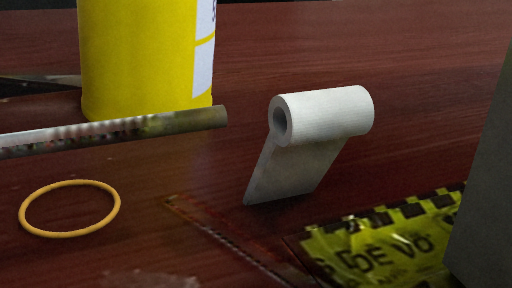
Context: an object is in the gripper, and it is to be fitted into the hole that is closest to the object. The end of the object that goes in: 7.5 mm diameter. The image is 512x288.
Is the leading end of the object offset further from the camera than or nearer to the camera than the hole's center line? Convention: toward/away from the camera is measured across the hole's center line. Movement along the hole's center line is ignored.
further

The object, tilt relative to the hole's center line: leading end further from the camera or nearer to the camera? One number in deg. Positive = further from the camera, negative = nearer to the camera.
-4.5

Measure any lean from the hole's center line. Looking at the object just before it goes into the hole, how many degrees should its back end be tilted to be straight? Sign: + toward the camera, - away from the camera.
+4.5°

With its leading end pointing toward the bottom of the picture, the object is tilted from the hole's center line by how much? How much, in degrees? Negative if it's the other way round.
-0.7

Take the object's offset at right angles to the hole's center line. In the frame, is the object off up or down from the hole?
up
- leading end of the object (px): [223, 116]
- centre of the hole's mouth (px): [279, 121]
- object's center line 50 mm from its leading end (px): [61, 139]
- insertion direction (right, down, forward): [0.90, -0.14, 0.41]
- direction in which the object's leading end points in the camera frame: [0.93, -0.15, 0.34]
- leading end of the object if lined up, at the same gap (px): [234, 127]
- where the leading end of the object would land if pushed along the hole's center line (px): [267, 110]
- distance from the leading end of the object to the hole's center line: 8.5 mm
